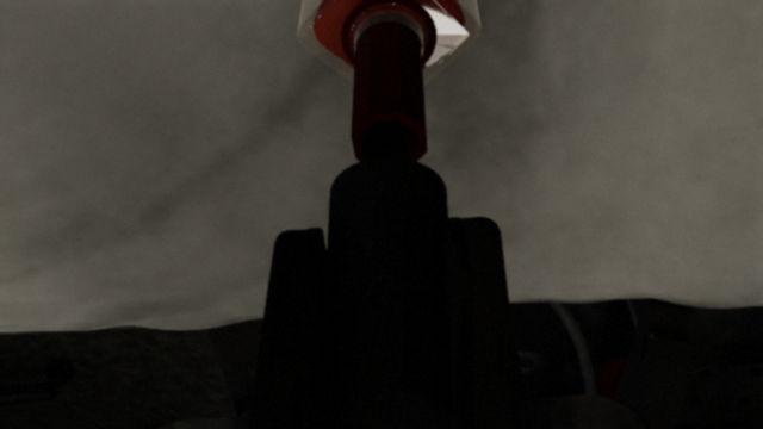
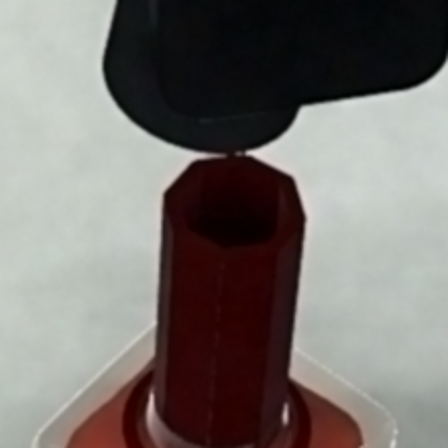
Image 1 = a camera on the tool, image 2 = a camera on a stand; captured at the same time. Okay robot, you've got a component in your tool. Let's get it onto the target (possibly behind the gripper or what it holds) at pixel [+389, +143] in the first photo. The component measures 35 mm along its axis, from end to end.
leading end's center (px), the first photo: (388, 194)
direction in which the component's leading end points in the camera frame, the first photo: [0.00, -0.80, 0.60]
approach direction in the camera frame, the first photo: [0.00, -0.69, 0.72]
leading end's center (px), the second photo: (202, 81)
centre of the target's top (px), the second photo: (234, 206)
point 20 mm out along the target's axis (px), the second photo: (247, 44)
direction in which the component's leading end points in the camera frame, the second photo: [-0.24, 0.61, 0.76]
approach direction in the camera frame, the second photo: [-0.09, 0.61, 0.79]
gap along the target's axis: 16.1 mm
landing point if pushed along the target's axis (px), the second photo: (194, 209)
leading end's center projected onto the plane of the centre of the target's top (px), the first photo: (388, 126)
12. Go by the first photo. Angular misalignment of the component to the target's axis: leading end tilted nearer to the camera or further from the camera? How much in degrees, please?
nearer, 9°
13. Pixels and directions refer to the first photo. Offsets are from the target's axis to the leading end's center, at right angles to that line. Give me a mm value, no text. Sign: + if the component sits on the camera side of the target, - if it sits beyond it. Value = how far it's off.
3.6
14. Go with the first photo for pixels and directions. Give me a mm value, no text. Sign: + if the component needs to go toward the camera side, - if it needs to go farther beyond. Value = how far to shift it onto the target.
-3.6
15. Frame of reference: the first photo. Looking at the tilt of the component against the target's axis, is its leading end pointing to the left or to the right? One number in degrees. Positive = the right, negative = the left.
0
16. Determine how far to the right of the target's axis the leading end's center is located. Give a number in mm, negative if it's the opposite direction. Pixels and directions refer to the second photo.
-3.5
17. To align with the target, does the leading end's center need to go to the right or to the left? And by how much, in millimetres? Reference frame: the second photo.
right, 3.5 mm
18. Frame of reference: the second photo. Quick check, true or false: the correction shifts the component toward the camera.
False
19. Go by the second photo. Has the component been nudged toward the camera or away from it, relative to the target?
Toward it
